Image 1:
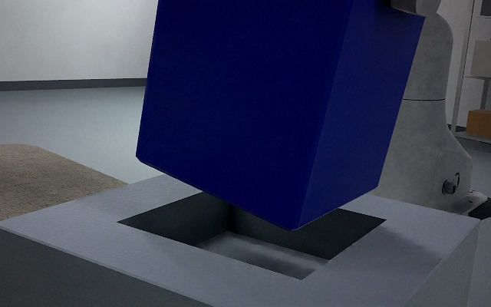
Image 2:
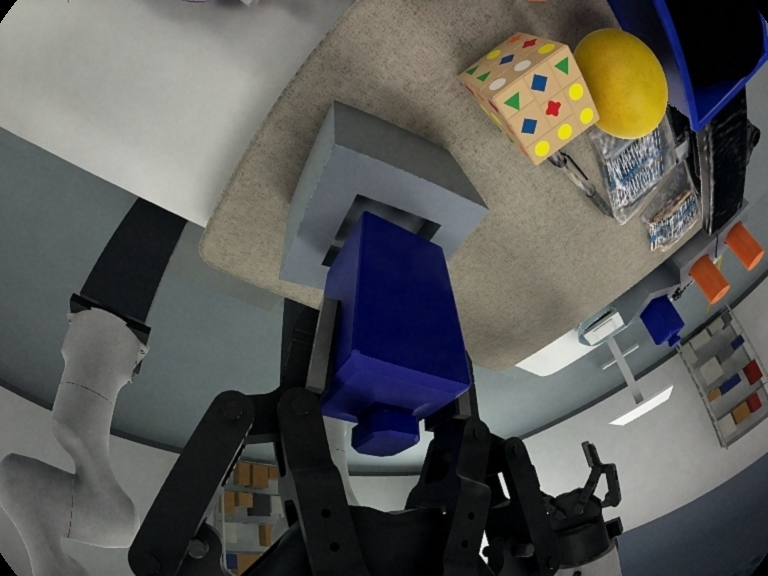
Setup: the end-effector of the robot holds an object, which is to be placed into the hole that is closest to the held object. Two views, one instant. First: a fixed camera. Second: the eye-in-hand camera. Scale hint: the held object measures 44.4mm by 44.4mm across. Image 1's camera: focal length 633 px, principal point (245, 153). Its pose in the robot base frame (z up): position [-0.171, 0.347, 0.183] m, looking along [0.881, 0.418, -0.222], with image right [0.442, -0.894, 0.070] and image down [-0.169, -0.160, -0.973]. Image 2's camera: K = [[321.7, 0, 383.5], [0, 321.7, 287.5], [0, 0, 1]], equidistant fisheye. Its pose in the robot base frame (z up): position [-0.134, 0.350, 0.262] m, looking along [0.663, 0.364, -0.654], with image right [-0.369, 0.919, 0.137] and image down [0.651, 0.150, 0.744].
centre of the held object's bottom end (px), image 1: (261, 175)
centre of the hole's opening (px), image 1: (258, 221)
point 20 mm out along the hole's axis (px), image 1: (264, 142)
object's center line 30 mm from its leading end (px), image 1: (287, 55)
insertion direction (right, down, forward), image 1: [-0.07, 0.97, 0.22]
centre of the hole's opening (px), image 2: (379, 244)
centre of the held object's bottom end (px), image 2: (383, 260)
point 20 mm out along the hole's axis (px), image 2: (385, 271)
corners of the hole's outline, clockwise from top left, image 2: (357, 193), (442, 224), (397, 284), (320, 264)
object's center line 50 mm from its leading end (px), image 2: (383, 338)
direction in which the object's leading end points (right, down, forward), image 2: [-0.01, -0.69, 0.73]
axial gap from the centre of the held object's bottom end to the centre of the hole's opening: 12 mm
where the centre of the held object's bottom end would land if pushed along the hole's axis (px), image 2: (380, 245)
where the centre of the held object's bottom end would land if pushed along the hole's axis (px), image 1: (257, 220)
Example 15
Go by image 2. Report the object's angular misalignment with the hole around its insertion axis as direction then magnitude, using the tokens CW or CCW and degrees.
CW 2.1
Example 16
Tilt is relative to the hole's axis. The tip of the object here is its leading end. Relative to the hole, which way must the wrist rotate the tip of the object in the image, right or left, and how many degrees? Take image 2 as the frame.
Left, 6.6 degrees
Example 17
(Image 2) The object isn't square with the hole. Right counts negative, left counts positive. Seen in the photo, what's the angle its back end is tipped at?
6.6°
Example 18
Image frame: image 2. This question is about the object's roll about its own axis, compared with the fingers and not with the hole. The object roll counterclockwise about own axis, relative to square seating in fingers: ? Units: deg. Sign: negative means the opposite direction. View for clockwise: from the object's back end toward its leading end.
-5.7
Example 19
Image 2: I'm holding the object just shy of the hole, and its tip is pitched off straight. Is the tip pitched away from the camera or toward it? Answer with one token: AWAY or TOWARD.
AWAY
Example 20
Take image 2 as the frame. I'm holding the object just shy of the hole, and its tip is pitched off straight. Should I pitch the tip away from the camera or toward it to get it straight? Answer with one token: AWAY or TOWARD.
TOWARD
